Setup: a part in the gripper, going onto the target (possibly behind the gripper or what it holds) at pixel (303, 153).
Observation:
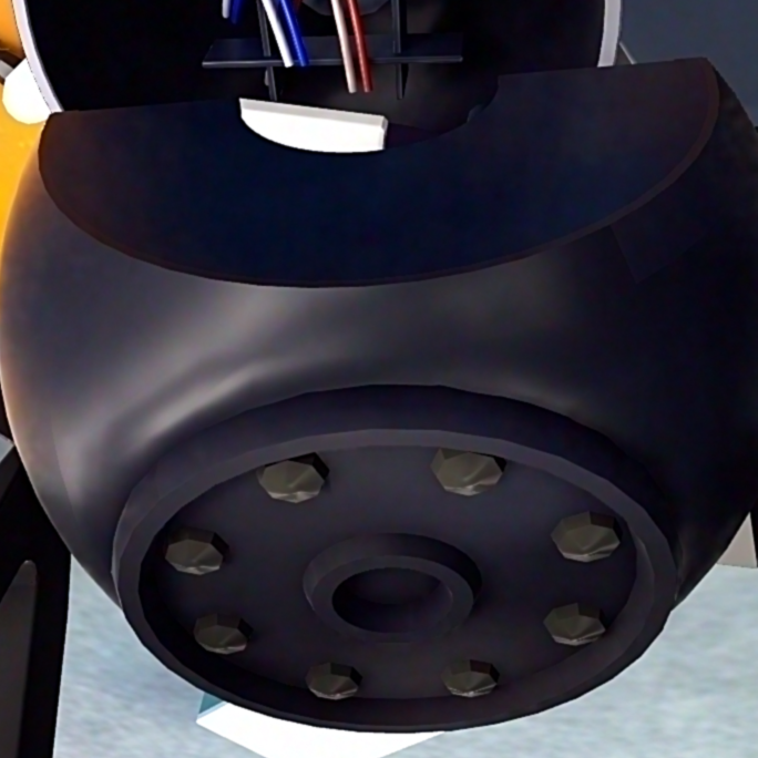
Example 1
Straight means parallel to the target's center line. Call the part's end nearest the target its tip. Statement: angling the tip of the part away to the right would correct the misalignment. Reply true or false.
true
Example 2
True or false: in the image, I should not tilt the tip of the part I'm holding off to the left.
True
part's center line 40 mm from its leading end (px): (391, 555)
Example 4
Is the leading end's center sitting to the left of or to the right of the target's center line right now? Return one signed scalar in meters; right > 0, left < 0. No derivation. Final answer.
0.0188
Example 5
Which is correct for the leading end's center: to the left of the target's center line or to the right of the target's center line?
right
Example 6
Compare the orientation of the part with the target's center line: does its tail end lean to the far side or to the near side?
near side
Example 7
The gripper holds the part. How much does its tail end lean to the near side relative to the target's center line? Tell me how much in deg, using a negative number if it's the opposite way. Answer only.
2
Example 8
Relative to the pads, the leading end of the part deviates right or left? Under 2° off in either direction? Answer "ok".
ok
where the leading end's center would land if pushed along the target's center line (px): (410, 165)
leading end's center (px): (387, 321)
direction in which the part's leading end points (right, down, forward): [0.03, -0.67, 0.75]
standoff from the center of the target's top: 0.0430 m
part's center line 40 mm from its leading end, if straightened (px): (353, 555)
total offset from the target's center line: 0.0190 m
